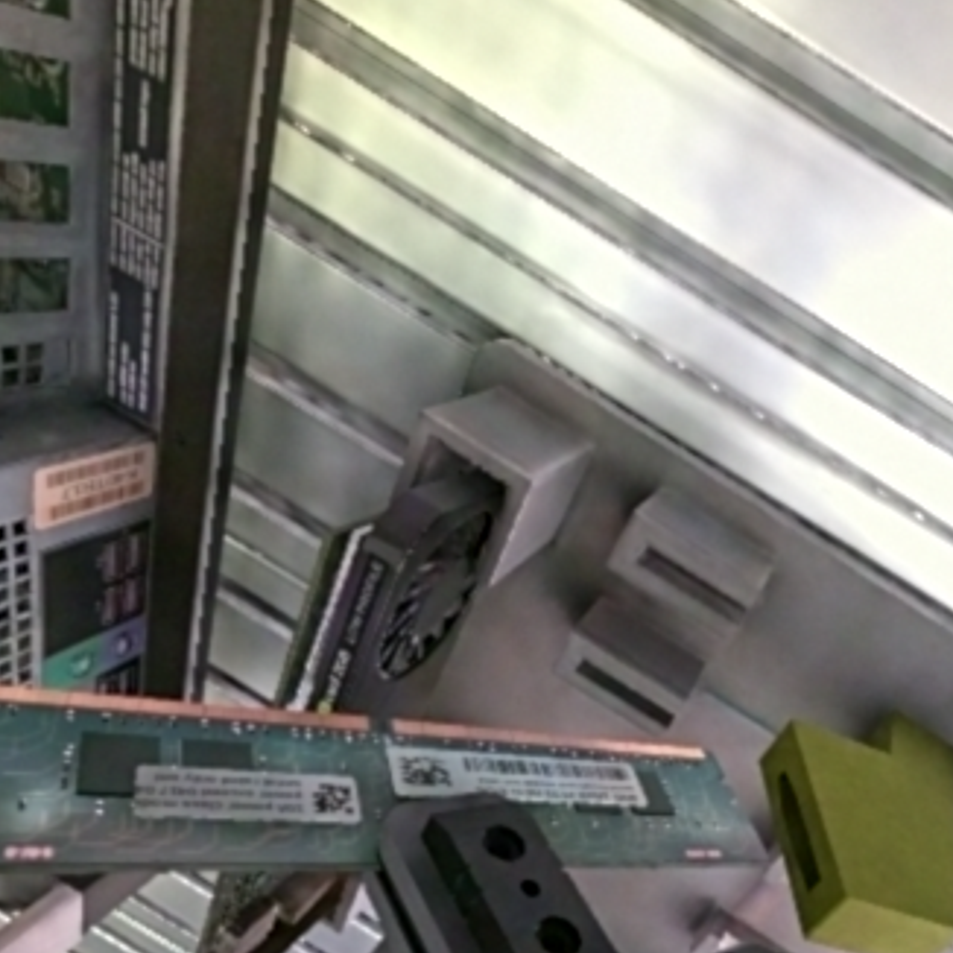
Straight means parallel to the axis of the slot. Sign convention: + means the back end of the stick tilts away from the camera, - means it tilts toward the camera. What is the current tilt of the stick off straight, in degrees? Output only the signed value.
-13
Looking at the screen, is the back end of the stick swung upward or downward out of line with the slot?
downward
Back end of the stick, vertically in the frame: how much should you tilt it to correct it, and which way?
12°, up
